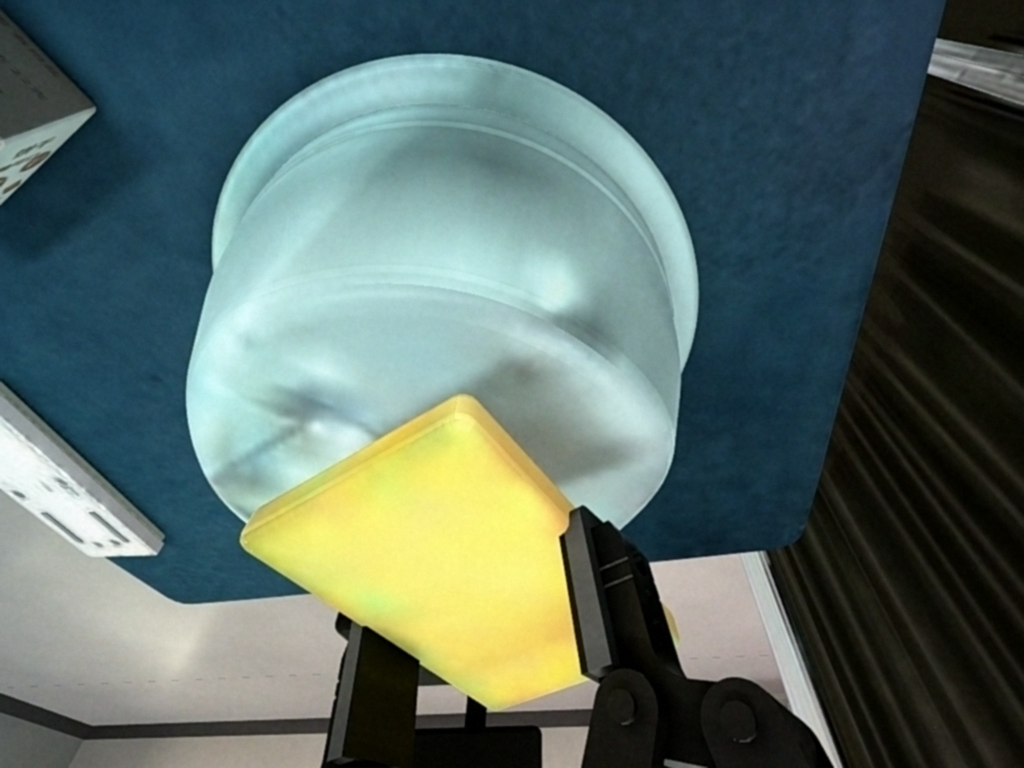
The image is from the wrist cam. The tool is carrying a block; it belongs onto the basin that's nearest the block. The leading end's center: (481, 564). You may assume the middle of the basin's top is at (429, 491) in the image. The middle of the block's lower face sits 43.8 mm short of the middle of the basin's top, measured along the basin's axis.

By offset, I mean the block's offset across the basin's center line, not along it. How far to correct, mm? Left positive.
20.3 mm
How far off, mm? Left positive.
-20.3 mm
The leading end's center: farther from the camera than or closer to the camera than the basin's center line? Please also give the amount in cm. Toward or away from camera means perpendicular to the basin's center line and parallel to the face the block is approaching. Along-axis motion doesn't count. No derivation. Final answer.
closer, 3.05 cm
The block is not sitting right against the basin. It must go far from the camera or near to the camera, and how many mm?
Far from the camera, by 30.5 mm.
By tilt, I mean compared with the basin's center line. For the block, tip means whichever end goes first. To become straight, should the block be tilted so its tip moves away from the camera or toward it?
It should be tilted so its tip moves toward the camera.
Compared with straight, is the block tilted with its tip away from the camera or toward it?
It's tilted with its tip away from the camera.
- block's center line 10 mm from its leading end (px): (478, 595)
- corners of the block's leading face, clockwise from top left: (254, 509), (460, 378), (675, 611), (494, 678)
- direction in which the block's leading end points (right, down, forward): [0.02, -0.54, 0.84]
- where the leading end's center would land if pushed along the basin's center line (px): (491, 447)
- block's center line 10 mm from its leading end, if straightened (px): (477, 598)
